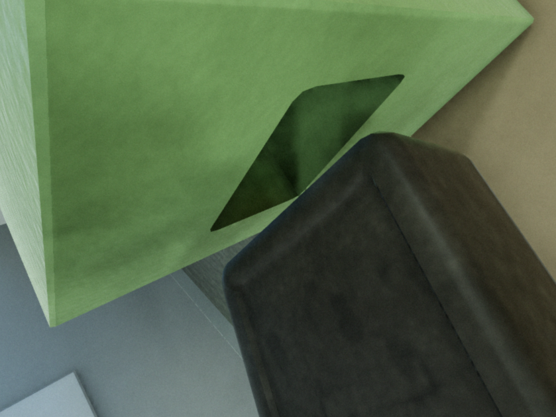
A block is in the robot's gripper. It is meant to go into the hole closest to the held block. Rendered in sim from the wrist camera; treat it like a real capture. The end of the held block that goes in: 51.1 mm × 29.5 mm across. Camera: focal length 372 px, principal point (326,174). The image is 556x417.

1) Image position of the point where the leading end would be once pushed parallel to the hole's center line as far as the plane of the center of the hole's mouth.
(296,153)
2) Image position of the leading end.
(332,207)
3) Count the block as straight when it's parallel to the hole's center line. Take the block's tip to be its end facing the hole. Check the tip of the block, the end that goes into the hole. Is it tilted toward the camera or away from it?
Away from it
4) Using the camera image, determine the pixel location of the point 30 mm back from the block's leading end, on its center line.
(401,355)
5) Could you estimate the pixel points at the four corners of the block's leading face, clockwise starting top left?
(217,266), (371,121), (454,144), (311,253)
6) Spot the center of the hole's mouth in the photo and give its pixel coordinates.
(299,160)
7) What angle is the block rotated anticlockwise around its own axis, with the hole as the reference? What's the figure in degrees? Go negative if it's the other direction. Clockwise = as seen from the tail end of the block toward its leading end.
-12.3
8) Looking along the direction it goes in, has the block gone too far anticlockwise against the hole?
No
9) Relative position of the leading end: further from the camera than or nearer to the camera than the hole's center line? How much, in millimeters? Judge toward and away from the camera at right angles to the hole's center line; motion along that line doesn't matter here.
Nearer, 5.7 mm
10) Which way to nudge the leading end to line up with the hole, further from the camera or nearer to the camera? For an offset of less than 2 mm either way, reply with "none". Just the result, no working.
Further
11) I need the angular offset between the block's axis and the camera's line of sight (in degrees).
69.7°
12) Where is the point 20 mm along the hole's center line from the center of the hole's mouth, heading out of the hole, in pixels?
(348,233)
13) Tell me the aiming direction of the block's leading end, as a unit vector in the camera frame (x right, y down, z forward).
[-0.39, -0.82, 0.43]
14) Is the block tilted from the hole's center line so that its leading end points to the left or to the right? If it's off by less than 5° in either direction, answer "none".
Right
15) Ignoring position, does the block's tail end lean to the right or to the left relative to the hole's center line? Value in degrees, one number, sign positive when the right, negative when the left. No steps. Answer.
-8.3
